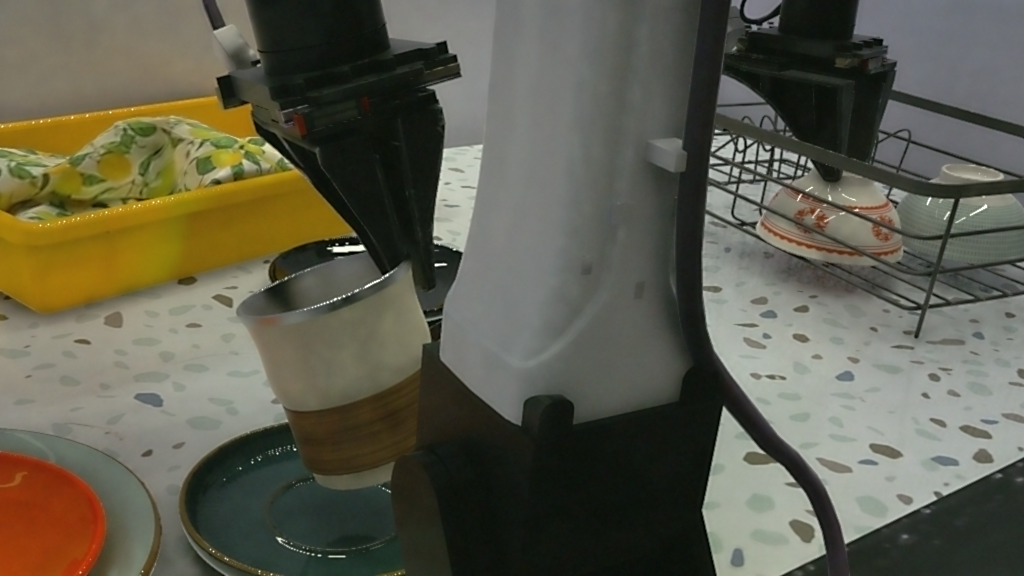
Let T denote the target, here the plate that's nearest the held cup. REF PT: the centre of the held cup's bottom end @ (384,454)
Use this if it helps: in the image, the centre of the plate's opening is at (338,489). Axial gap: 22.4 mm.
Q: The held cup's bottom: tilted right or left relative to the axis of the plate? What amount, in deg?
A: Right, 20.1°
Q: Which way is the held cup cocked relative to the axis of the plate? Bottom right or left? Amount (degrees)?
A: Right, 20.1°
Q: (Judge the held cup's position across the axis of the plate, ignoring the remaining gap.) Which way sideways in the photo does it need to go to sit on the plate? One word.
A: left
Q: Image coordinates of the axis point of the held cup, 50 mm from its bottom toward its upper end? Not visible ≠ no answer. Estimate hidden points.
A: (348,353)
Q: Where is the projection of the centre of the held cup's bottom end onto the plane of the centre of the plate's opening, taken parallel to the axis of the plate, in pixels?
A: (382,497)
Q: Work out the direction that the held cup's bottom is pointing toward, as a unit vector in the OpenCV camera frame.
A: [0.28, 0.92, 0.26]
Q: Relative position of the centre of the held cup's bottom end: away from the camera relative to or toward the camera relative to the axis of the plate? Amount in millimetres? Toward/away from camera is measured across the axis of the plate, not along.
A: Toward, 7 mm
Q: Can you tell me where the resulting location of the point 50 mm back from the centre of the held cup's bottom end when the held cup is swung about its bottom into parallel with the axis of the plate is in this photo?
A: (388,352)
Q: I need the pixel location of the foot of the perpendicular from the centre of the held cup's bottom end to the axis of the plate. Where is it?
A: (339,446)
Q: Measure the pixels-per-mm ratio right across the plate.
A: 2.2
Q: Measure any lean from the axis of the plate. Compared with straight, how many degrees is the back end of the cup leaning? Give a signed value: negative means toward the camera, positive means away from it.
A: +7.6°
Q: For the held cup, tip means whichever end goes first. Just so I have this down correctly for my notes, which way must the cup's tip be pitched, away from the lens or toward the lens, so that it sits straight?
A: Away
